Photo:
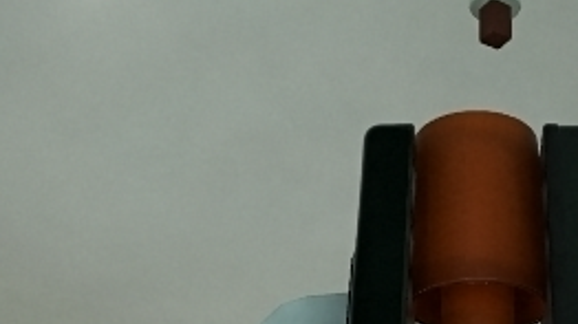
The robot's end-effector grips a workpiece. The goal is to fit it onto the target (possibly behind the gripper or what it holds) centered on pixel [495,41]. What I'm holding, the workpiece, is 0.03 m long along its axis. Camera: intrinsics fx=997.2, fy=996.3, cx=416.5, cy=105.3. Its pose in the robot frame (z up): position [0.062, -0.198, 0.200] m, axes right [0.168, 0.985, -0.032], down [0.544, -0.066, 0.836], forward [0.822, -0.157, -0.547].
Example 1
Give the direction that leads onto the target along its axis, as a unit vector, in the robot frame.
[0.00, 0.00, -1.00]

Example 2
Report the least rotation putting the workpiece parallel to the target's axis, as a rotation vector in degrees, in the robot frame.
[1, 0, 0]

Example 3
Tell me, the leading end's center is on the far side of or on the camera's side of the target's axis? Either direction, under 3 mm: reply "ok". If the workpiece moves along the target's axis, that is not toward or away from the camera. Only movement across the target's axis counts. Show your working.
Leading end at [475, 142], target at [495, 41]
Gap along the axis ≈ 11.1 mm
Pushed straight on, it lands at [475, 80]
Its miss has a component of 39.1 px away from the camera
Scale that way ≈ 3.95 px/mm
Offset = 39.1 / 3.95 = 9.9 mm
=> far side

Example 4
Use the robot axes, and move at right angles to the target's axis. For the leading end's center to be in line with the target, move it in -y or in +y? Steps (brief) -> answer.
Move right ≈ 3.0 mm, along [0.11, 0.99, 0.00]
Move away from the camera ≈ -9.9 mm, along [0.99, -0.11, 0.00]
y: 3.0 × 0.99 + -9.9 × -0.11 = 4.1 mm
=> +y
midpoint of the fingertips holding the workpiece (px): [477, 161]
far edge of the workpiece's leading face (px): [476, 173]
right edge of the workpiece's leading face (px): [538, 141]
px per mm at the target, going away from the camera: 4.2
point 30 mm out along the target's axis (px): [498, 229]
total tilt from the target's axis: 1 degree
